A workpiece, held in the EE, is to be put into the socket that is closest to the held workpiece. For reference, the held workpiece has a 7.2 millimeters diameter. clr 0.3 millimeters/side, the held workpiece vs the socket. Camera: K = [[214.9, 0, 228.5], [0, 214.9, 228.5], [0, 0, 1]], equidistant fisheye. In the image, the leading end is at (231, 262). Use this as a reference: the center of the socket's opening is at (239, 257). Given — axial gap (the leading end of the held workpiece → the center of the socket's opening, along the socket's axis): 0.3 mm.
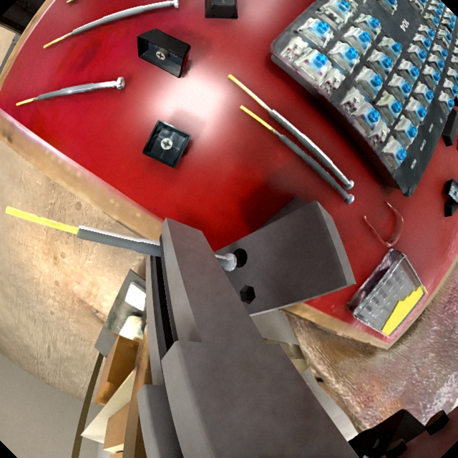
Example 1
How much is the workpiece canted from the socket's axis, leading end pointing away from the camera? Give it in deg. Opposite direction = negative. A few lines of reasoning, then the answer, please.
If it were straight, the workpiece would be seen about 40° from end-on
It's seen about 46° from end-on
Its rear end leans 46 - 40 = 6° away from the camera, so its leading end points towards the camera
=> -6

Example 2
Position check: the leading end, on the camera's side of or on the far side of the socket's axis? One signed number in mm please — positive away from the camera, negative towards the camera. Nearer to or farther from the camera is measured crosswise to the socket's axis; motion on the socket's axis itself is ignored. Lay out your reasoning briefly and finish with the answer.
Leading end at (231, 262), socket at (239, 257)
Gap along the axis ≈ 0.3 mm
Pushed straight in, it lands at (231, 262)
Its miss has a component of 6.9 px away from the camera
Scale that way ≈ 1.93 px/mm
Offset = 6.9 / 1.93 = 3.6 mm
=> 3.6
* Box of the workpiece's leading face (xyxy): [225, 253, 237, 270]
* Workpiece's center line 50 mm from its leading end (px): (104, 236)
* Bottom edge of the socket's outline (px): (237, 267)
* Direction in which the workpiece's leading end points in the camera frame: [0.71, 0.23, 0.66]
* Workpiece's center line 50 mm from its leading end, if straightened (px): (107, 239)
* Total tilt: 5 degrees
